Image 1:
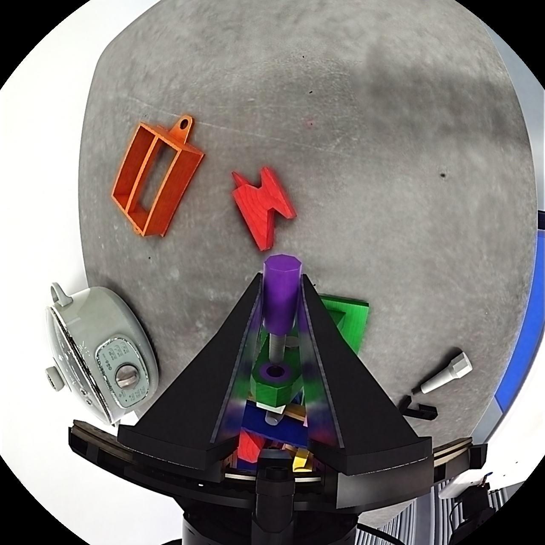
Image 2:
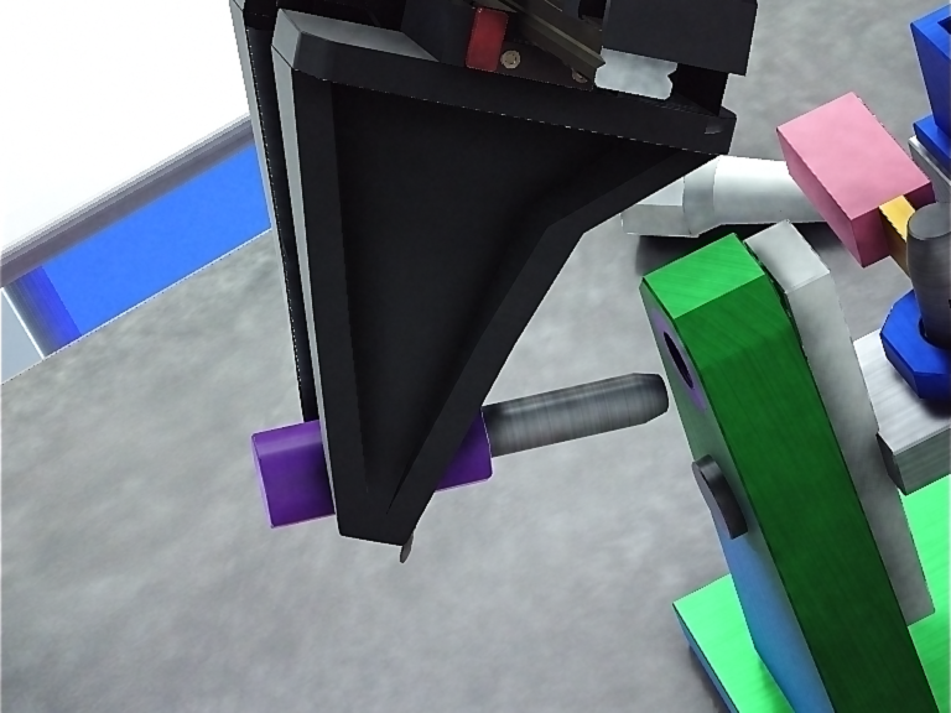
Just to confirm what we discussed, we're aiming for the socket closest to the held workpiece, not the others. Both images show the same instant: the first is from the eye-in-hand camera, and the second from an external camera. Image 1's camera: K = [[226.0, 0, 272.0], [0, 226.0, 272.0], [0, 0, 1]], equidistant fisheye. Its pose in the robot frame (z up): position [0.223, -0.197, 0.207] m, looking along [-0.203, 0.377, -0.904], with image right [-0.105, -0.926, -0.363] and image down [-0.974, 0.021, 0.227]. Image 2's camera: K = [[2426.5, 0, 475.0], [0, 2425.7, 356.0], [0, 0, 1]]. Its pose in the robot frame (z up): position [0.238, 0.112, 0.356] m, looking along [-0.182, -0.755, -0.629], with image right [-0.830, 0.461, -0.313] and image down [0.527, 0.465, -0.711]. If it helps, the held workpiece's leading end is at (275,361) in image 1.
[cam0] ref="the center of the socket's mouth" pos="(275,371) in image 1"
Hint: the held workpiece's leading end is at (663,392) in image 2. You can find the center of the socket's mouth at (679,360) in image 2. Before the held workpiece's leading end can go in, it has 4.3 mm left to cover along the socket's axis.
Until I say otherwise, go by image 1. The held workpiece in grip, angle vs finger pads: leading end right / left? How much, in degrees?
Left, 1°
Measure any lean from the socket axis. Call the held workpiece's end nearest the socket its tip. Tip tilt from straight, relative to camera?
16° away from the camera.
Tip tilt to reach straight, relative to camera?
16° toward the camera.
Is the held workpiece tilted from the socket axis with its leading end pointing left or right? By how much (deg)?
Left, 1°
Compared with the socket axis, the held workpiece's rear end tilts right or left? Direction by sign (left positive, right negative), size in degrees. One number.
-1
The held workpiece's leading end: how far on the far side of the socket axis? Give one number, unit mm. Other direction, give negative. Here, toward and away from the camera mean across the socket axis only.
+3.6
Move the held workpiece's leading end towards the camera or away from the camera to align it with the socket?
Towards
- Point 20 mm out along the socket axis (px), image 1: (277,342)
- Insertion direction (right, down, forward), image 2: [0.89, -0.46, 0.06]
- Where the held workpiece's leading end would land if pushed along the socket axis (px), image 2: (688,379)
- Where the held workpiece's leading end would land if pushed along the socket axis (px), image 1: (275,367)
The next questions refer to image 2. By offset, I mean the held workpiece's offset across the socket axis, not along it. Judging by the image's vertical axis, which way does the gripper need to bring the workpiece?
Up
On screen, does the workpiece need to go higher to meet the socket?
Yes
